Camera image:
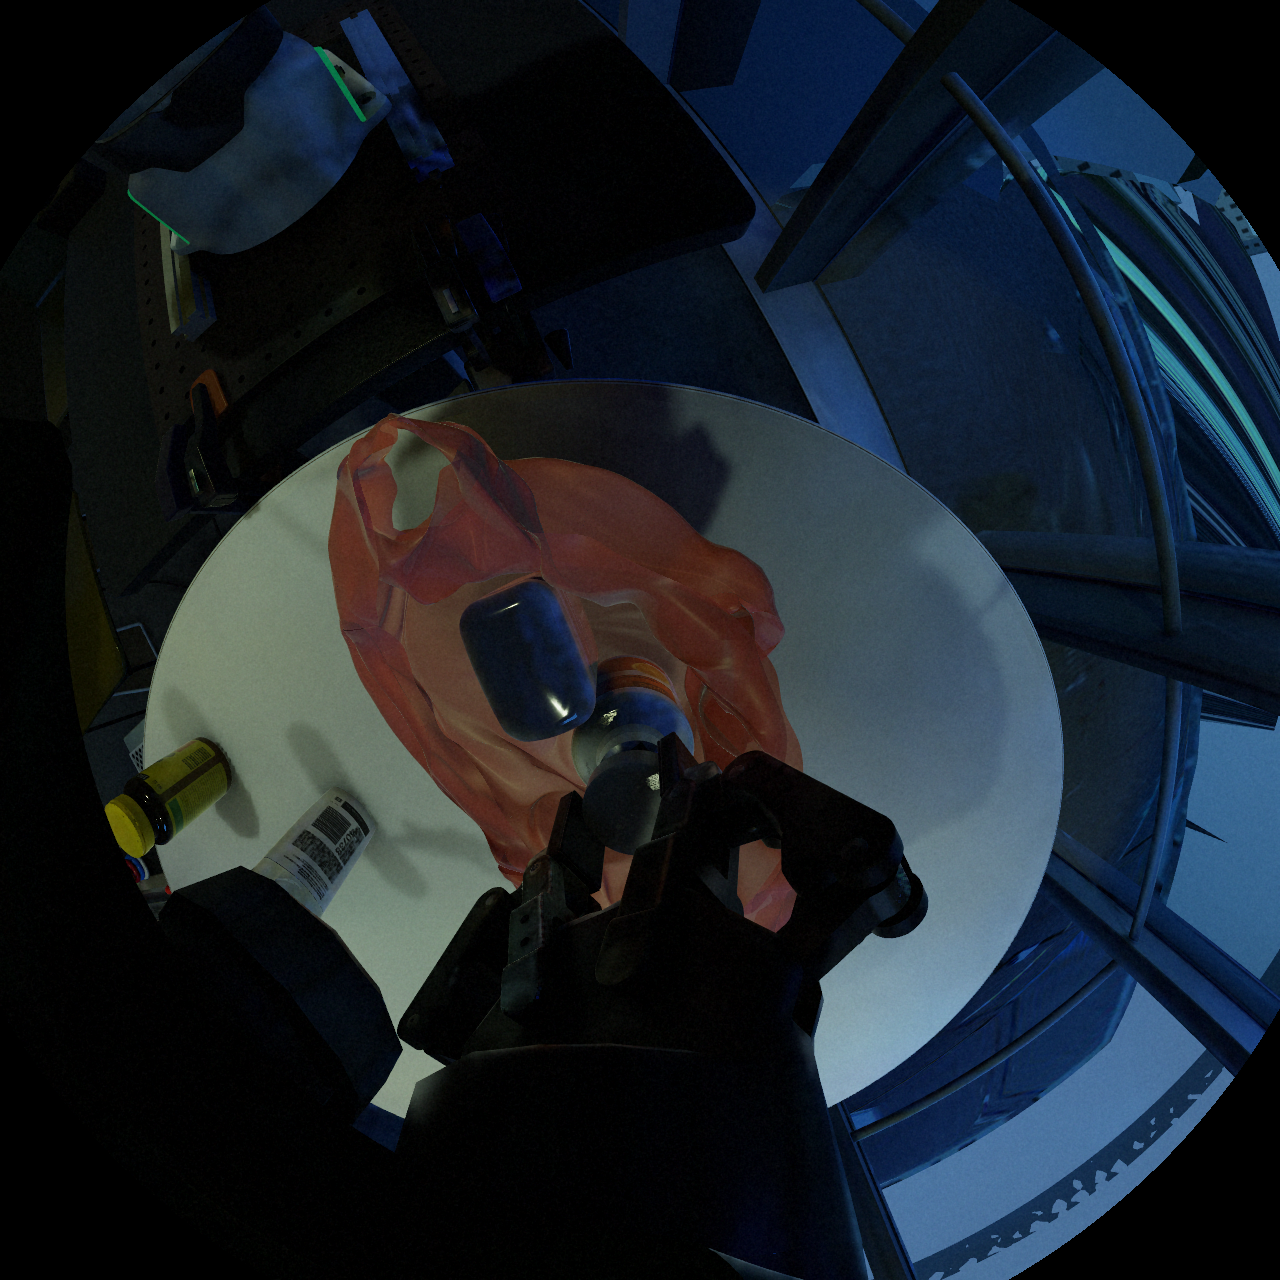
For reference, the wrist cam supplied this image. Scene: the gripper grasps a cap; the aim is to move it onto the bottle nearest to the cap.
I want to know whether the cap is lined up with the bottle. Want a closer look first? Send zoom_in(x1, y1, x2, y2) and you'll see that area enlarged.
zoom_in(550, 700, 710, 860)
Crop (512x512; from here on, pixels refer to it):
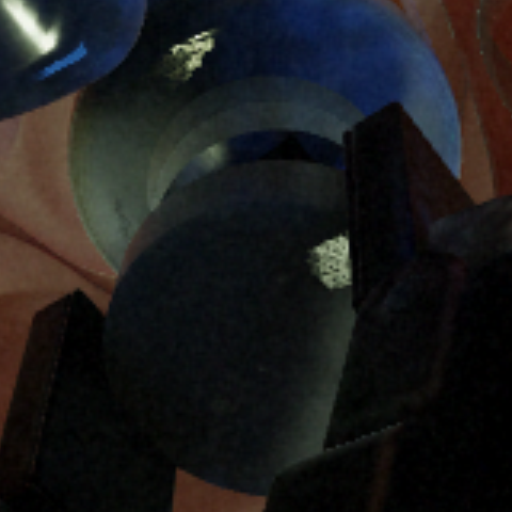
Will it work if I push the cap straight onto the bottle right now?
Not yet. Swing the cap's rear end 6° right, pivoting on its leading end. Then slide it straight on.
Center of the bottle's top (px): (275, 239)
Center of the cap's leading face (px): (283, 311)
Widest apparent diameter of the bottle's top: 245 px
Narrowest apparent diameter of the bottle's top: 211 px
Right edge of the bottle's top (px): (397, 223)
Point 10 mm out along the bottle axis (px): (280, 277)
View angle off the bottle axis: 28°
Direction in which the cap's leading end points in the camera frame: [0.05, -0.21, 0.98]
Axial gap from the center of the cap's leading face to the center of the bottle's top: 18.4 mm
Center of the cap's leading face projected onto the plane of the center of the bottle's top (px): (274, 238)
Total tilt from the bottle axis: 6°
